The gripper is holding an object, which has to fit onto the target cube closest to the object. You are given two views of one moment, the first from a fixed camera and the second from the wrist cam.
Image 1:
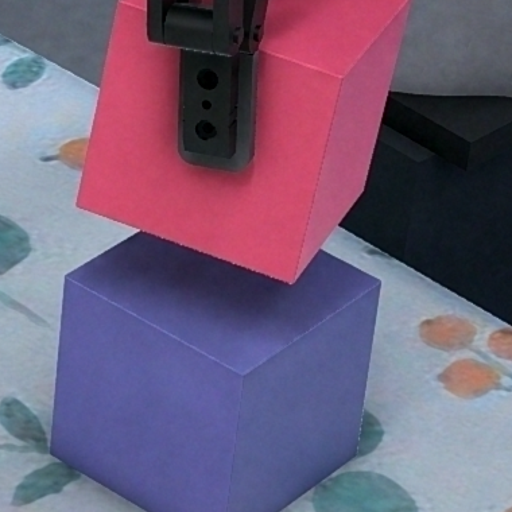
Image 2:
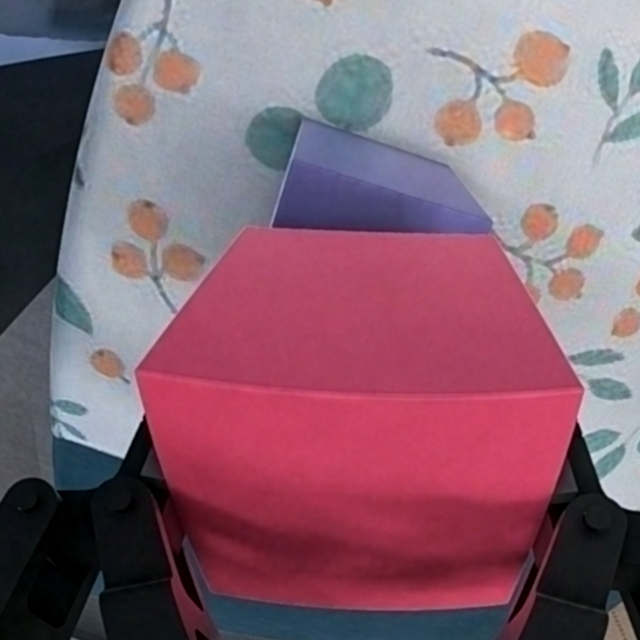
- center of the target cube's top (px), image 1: [224, 277]
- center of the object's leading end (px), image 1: [222, 199]
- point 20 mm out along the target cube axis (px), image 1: [231, 224]
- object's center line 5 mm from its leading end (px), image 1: [225, 185]
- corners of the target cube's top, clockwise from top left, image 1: [62, 274], [207, 187], [384, 280], [243, 375]
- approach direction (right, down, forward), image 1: [-0.11, 0.83, 0.54]
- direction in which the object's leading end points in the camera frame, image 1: [-0.20, 0.86, 0.47]
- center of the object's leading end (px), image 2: [366, 340]
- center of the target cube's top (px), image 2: [362, 284]
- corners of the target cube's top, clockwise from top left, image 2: [291, 157], [496, 221], [420, 380], [239, 336]
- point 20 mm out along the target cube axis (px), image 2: [366, 316]
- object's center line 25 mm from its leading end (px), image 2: [363, 391]
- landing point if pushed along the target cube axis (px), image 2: [361, 294]
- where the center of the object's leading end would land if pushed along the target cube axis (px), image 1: [213, 273]
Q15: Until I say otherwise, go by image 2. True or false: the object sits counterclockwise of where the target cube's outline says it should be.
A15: True.
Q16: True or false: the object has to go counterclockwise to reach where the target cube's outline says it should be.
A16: False.
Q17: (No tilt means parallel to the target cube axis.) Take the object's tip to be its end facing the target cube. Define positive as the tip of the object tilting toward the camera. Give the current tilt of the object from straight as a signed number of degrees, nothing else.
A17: -4
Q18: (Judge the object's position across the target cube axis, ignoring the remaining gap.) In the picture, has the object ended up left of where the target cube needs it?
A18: Yes
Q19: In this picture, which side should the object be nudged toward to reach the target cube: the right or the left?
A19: It should be nudged toward the right.
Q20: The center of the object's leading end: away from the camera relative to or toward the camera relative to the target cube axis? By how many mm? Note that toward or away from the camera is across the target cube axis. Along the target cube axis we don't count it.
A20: 4 mm away
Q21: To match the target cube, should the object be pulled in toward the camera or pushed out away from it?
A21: Pulled in
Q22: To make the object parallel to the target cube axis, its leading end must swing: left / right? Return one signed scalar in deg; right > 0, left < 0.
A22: -5
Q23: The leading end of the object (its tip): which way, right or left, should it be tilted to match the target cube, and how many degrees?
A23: Left, 5°
